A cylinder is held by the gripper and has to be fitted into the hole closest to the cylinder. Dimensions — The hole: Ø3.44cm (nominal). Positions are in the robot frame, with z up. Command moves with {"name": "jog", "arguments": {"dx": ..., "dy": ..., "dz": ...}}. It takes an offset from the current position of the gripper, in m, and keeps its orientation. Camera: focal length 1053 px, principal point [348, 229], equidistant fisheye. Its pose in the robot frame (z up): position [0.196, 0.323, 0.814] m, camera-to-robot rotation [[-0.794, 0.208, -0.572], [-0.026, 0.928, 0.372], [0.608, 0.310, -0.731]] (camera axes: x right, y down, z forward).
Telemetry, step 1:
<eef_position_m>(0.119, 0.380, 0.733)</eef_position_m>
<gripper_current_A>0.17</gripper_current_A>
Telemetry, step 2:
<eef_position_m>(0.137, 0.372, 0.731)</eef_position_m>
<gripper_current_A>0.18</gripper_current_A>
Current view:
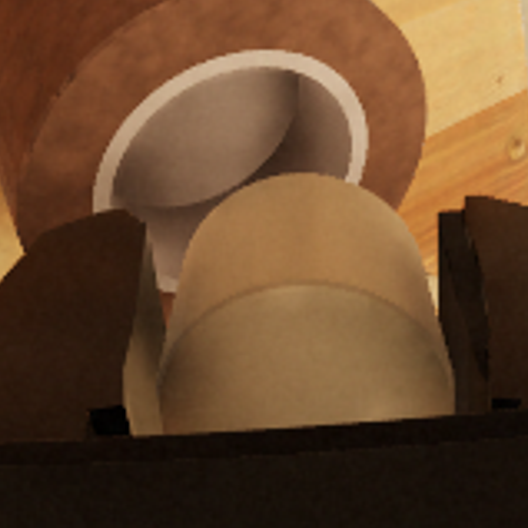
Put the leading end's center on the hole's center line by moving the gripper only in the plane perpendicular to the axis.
{"name": "jog", "arguments": {"dx": 0.000, "dy": -0.001, "dz": 0.000}}

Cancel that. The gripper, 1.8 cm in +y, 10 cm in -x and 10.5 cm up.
{"name": "jog", "arguments": {"dx": -0.100, "dy": 0.018, "dz": 0.105}}

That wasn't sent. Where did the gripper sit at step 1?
(0.119, 0.380, 0.733)
